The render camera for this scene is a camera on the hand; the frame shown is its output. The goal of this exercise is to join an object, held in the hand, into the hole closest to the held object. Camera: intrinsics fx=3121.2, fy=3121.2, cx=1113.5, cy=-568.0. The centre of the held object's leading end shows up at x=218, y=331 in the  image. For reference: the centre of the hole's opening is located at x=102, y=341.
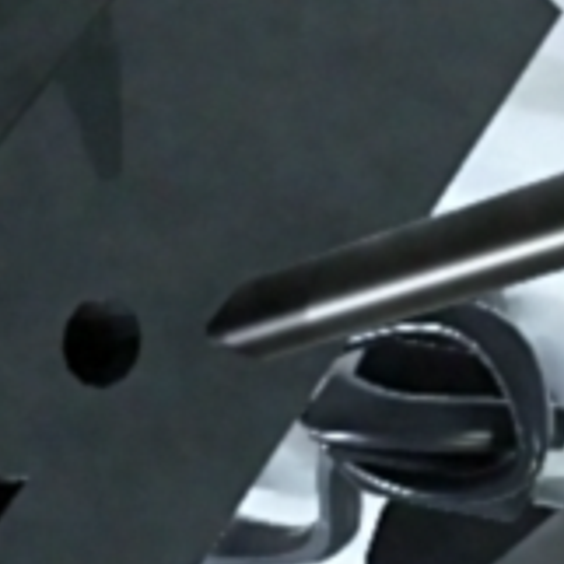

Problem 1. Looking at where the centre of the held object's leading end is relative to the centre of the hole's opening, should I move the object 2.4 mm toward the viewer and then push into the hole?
Not yet. Swing the object's rear end 5 deg toward the bottom of the picture and 9 deg away from the viewer, pivoting on its leading end. Then make that move, and guide it straight in.
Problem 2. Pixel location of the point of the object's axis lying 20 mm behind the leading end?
x=350, y=288
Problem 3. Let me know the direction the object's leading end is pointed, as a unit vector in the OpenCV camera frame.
[-0.64, 0.34, 0.69]
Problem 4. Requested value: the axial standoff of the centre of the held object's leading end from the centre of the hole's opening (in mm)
11.0
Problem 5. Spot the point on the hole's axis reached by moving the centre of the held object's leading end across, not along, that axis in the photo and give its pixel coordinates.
x=189, y=332
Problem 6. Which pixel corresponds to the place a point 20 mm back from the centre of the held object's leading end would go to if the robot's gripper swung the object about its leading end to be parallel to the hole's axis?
x=390, y=313
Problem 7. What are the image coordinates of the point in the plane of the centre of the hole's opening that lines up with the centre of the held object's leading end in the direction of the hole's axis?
x=130, y=340
